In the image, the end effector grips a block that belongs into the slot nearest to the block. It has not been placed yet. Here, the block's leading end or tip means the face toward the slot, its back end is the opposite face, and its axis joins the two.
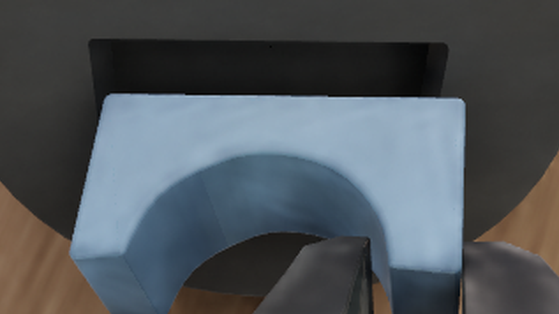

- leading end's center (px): x=289, y=140
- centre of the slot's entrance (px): x=267, y=107
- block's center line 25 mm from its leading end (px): x=269, y=267
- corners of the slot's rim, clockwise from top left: x=81, y=38, x=449, y=43, x=431, y=168, x=104, y=165
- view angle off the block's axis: 58.1°
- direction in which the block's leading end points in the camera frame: [0.11, -0.83, 0.55]
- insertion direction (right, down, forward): [-0.01, -0.67, 0.74]
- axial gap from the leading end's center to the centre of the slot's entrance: 9.1 mm
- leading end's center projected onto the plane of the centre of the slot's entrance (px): x=290, y=107

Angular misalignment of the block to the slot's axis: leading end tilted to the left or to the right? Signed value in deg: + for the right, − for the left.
+6.1

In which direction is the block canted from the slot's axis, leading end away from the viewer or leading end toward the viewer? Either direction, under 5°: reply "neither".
toward

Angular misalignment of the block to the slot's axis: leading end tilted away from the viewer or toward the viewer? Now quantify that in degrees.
toward, 14.7°

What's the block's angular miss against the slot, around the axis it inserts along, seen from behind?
8.4 degrees counterclockwise

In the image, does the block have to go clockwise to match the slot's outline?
Yes.
